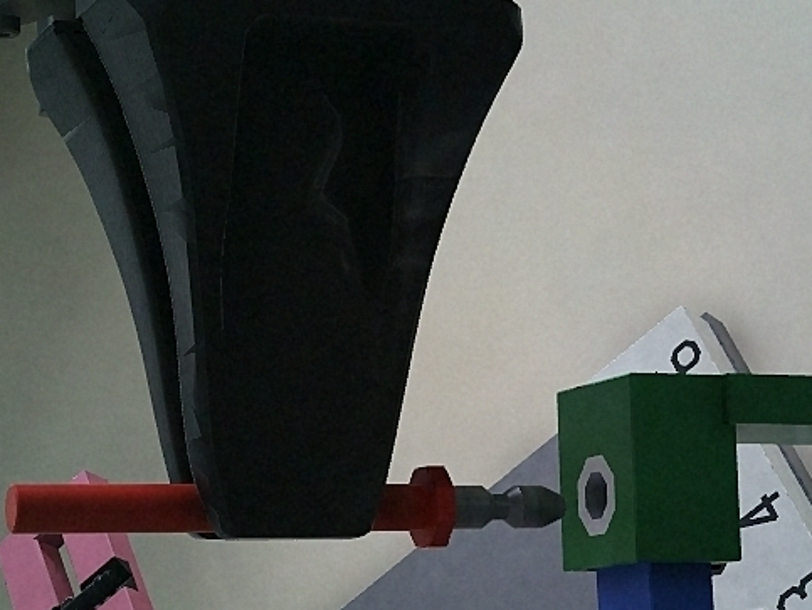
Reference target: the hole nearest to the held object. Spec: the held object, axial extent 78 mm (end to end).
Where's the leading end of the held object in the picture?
[562, 506]
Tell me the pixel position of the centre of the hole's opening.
[596, 495]
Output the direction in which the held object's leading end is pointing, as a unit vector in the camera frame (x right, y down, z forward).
[0.91, 0.02, 0.41]
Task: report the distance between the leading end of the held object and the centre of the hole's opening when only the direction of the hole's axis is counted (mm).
5 mm
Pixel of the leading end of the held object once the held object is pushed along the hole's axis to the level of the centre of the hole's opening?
[596, 506]
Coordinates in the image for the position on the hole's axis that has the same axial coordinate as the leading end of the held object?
[563, 495]
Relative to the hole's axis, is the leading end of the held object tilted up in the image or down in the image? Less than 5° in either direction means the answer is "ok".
ok
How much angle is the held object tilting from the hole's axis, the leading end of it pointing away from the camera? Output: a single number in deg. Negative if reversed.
-1
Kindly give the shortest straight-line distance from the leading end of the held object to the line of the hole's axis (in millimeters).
2 mm
